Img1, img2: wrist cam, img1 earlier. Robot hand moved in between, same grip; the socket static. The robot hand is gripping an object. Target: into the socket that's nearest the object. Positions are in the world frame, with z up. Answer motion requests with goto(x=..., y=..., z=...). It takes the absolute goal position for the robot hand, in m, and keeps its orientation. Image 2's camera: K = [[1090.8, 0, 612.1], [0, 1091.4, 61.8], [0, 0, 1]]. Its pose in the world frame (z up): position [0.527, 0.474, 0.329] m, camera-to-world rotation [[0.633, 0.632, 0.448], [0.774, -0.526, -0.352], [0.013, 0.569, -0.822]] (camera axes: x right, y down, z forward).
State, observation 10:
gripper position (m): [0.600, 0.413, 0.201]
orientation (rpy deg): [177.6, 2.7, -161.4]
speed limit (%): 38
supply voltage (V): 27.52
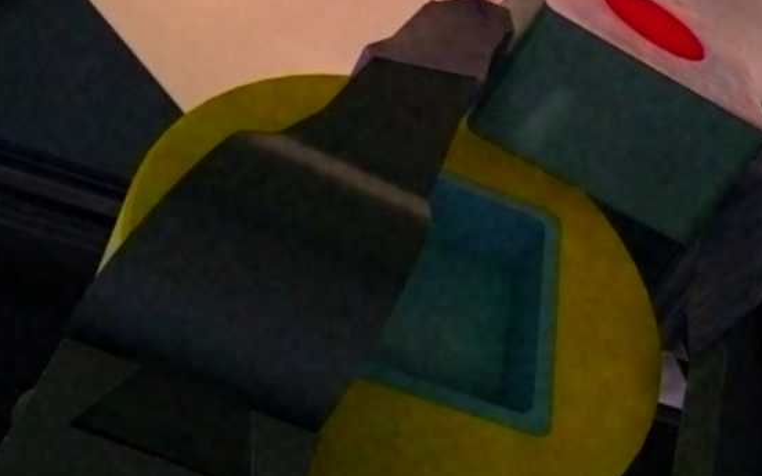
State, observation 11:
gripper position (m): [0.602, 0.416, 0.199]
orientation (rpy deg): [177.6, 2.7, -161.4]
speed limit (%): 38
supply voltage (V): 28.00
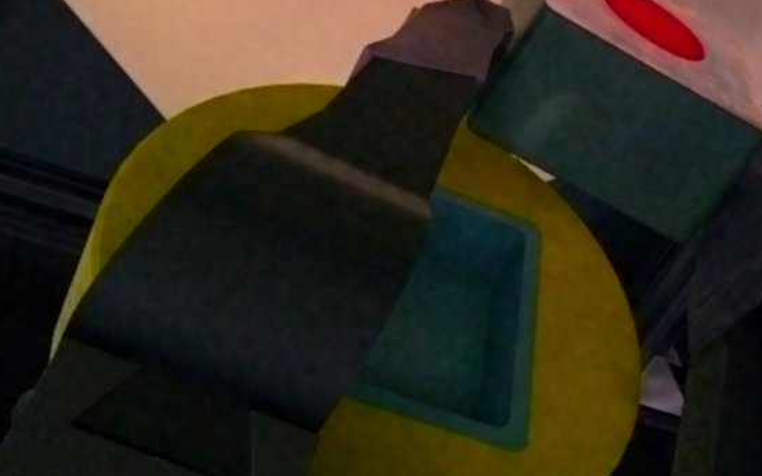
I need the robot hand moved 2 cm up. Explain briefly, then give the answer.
Now at [0.602, 0.416, 0.199]
Move by [0.000, 0.000, 0.020]
x: 0.602 + 0.000 = 0.602
y: 0.416 + 0.000 = 0.416
z: 0.199 + 0.020 = 0.219
So: goto(x=0.602, y=0.416, z=0.219)

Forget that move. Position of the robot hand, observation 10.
[0.600, 0.413, 0.201]
